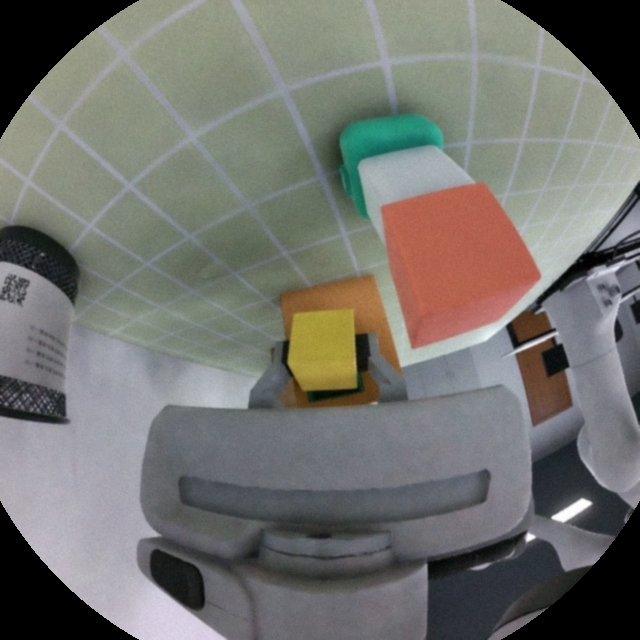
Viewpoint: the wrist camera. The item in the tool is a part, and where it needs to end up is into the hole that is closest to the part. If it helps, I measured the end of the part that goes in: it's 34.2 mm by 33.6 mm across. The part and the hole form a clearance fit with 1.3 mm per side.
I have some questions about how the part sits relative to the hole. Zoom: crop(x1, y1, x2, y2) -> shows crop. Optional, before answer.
crop(280, 340, 390, 450)
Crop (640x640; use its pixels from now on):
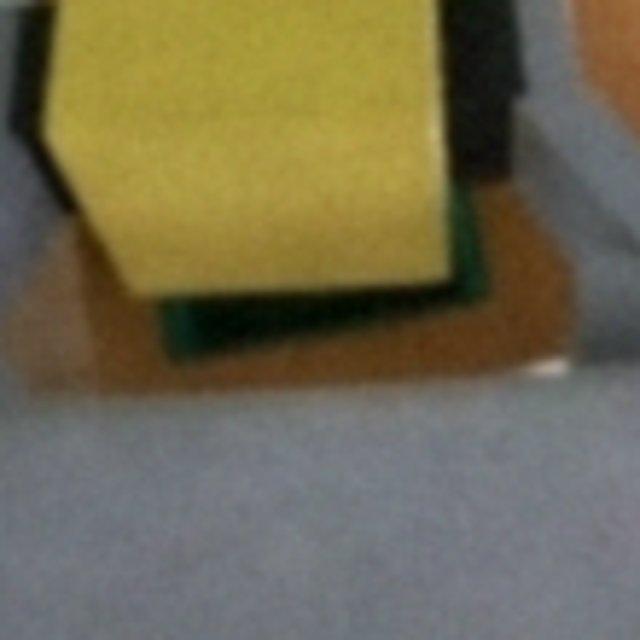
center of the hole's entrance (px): (300, 178)
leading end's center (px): (289, 151)
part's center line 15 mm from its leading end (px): (272, 83)
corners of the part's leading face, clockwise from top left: (146, 31), (437, 13), (452, 284), (128, 297)
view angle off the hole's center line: 10°
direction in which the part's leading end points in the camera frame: [0.15, 0.61, 0.78]

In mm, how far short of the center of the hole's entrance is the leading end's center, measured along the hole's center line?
Unclear from nearly end-on: roughly 1 to 20 mm. A side view would help.
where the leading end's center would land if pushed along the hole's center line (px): (299, 178)

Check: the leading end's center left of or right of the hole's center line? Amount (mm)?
0 mm

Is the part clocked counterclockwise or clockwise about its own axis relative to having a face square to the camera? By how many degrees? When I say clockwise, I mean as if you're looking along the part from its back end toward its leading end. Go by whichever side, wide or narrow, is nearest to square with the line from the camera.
13° clockwise

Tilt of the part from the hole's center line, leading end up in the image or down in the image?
down

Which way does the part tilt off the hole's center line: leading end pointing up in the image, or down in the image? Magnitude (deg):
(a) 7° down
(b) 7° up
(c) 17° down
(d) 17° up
c

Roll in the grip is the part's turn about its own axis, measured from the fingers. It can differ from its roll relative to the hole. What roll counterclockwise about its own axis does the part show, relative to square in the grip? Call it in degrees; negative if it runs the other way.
-1

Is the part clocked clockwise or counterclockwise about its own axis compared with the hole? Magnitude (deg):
10° clockwise

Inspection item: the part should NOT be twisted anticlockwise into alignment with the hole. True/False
False
